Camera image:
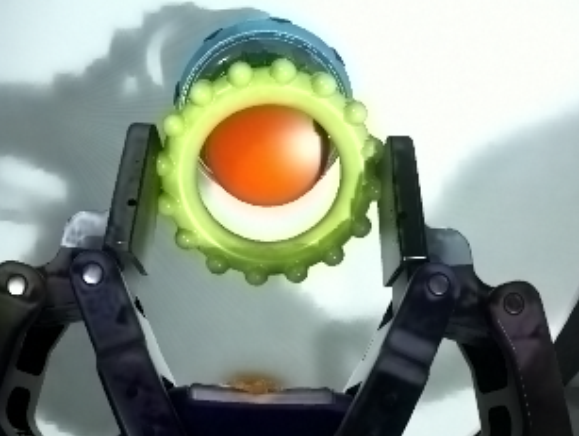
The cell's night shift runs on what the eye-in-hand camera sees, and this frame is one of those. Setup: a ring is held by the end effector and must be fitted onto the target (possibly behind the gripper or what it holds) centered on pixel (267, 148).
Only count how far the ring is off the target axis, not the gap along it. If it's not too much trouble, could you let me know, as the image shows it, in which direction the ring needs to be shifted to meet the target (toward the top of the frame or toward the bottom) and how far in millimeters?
Toward the top of the frame, 4.8 mm

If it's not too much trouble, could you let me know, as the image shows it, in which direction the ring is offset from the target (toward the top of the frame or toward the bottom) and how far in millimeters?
Toward the bottom of the frame, 4.8 mm
